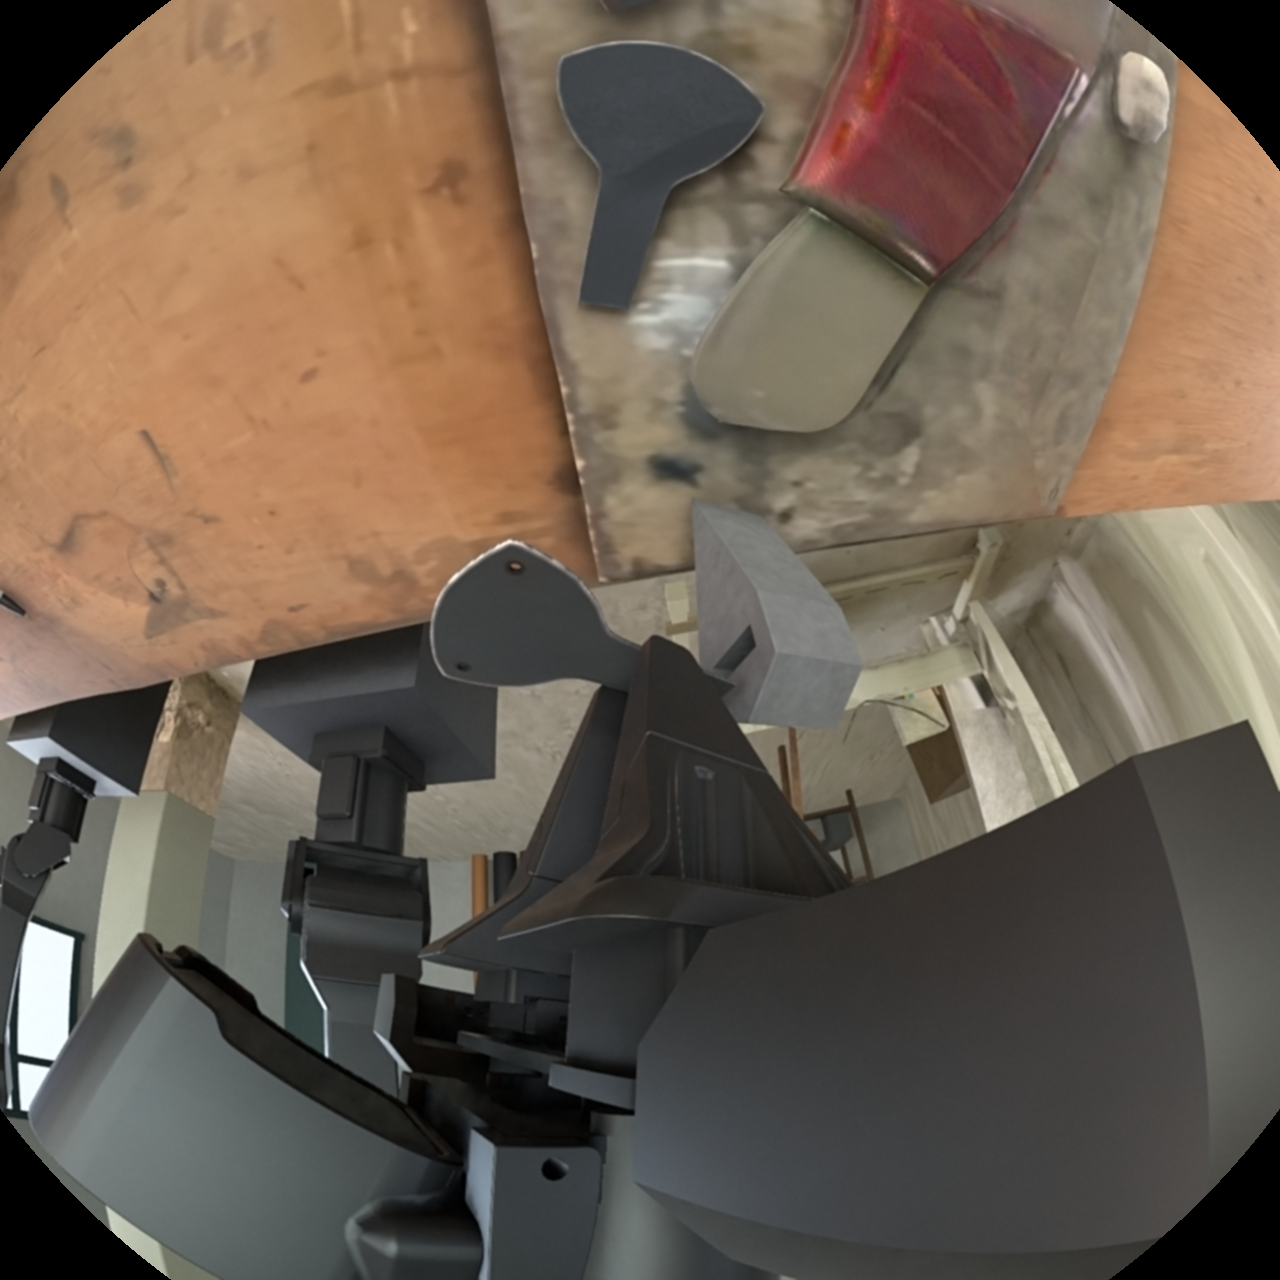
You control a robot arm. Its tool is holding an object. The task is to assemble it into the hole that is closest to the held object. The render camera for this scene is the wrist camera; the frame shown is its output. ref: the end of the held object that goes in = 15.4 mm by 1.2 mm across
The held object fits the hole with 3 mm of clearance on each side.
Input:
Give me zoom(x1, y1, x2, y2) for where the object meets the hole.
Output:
zoom(470, 470, 870, 870)
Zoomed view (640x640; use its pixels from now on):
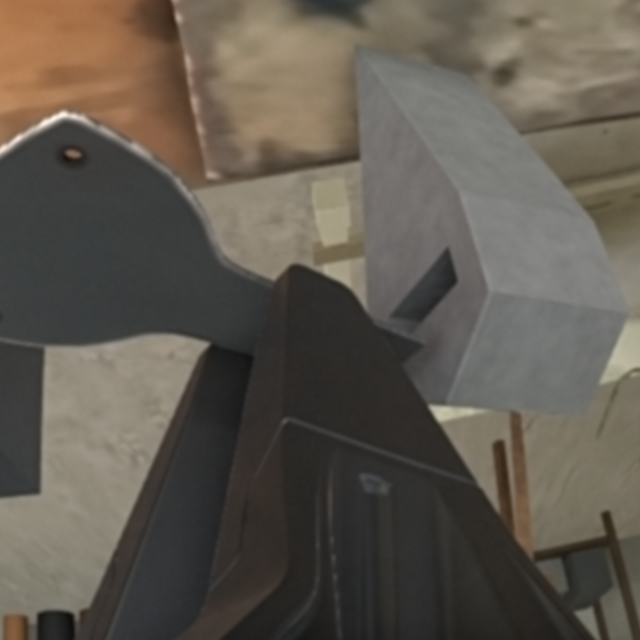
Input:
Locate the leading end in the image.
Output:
(400, 363)
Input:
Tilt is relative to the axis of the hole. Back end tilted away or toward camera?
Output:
toward
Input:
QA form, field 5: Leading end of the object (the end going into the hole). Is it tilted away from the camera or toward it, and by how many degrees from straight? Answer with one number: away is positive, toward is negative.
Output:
4°
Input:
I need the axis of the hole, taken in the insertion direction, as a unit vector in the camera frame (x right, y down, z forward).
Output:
[0.92, 0.14, 0.36]
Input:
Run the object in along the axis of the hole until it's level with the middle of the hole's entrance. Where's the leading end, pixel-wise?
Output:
(426, 366)
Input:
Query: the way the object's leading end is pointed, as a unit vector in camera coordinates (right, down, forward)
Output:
[0.87, 0.30, 0.40]
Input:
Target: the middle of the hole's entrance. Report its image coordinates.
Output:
(421, 300)
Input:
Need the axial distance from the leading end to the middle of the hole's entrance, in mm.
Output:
5.0
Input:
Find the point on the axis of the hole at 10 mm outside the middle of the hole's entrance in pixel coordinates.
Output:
(368, 293)
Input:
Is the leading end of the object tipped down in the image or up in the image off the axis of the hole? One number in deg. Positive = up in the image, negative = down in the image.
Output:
-9
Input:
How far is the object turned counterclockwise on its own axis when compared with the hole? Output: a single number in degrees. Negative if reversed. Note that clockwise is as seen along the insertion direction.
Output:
0
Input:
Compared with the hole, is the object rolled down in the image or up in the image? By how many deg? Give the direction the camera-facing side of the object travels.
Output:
0°
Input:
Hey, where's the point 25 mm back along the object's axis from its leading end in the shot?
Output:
(264, 321)
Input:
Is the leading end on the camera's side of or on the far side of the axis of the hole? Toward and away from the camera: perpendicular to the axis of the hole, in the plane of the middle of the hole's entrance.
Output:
camera's side
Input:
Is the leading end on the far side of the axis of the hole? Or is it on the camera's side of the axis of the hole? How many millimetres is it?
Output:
4.5 mm to the camera's side
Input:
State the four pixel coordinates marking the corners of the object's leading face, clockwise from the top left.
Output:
(374, 381), (427, 338), (428, 344), (375, 387)
